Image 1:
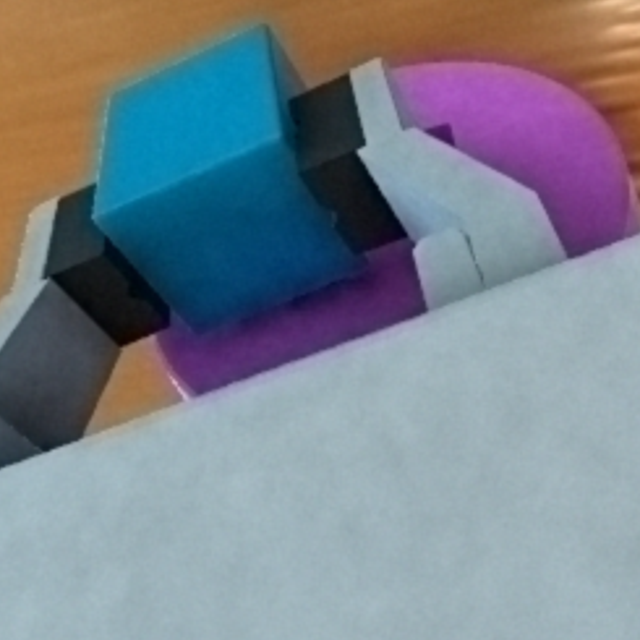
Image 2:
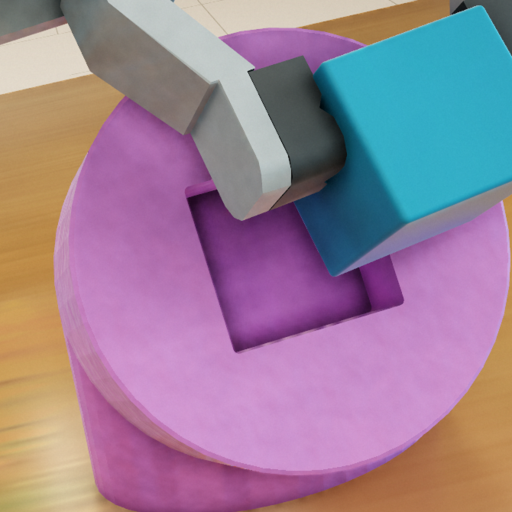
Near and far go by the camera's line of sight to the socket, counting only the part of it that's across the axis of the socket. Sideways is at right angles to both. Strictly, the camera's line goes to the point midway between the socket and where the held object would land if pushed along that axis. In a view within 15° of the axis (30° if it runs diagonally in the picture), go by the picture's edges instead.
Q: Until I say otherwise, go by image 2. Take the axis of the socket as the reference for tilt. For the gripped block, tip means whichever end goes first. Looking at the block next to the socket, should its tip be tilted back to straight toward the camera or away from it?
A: Its tip should be tilted back away from the camera.
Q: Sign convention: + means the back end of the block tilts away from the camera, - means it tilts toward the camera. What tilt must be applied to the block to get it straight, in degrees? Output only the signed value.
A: -4.5
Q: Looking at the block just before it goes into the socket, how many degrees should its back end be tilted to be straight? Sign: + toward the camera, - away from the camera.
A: +4.5°
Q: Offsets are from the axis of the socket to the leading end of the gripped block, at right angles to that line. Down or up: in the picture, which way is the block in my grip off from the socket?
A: up
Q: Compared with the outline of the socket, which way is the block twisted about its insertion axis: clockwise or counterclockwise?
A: It's twisted counterclockwise.
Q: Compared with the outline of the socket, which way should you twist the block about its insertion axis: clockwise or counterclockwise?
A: Twist it clockwise.
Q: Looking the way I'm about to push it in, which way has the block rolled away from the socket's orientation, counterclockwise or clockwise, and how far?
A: Counterclockwise, 5.9°.
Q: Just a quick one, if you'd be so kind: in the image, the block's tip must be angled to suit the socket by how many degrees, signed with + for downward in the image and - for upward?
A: -7.7°
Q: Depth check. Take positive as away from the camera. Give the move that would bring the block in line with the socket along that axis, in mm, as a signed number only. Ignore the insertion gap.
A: -15.0
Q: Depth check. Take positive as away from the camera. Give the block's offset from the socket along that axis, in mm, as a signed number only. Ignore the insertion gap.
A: +15.0
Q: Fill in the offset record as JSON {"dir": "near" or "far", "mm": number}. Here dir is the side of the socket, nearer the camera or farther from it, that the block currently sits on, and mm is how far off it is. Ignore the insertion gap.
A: {"dir": "far", "mm": 15.0}
